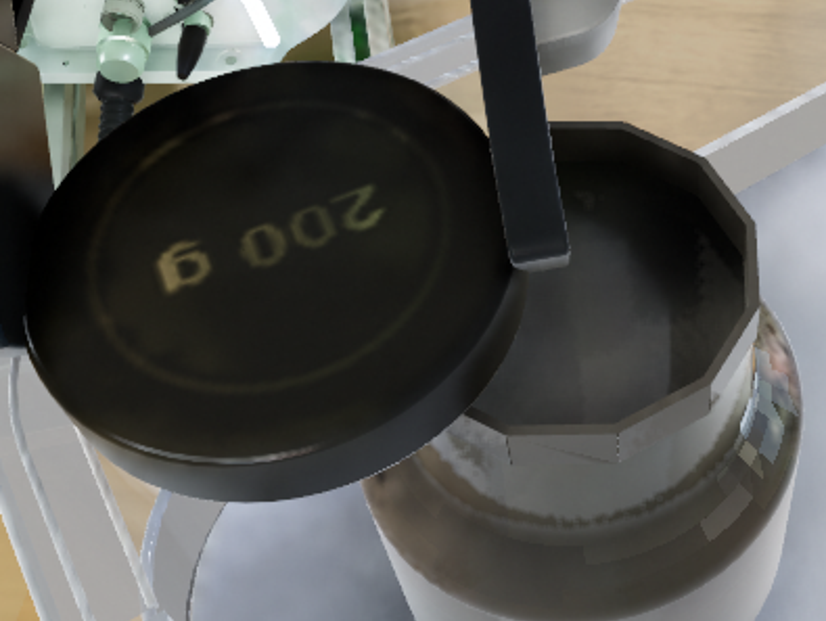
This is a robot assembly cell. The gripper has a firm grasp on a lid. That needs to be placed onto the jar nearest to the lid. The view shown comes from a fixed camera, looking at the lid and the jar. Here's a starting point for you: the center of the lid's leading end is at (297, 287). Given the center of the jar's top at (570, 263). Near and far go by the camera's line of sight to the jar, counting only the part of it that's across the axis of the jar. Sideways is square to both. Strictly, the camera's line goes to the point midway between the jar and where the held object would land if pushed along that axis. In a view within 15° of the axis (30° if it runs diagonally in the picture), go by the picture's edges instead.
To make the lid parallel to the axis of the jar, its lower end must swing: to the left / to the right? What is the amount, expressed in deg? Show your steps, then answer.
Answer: Lower end at (297, 287)
10 mm back along its center line: (277, 244)
If it were straight, that would be at (279, 242)
The difference has a component of 2.4 px to the left
At about 8.73 px/mm, that's 2.4 / 8.73 = 0.3 mm
Its upper end leans asin(0.3 / 10) = 2° that way, so its lower end points to the right
Answer: 2 degrees left
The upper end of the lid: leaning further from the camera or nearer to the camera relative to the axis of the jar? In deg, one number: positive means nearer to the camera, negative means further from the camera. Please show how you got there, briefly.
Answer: If it were straight, the lid would be seen about 36° from end-on
It's seen about 35° from end-on
Its upper end leans 36 - 35 = 1° nearer to the camera, so its lower end points further from the camera
Answer: 1
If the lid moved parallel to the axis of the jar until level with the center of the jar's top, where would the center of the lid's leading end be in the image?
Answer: (302, 298)
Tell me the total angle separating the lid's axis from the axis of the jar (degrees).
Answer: 2
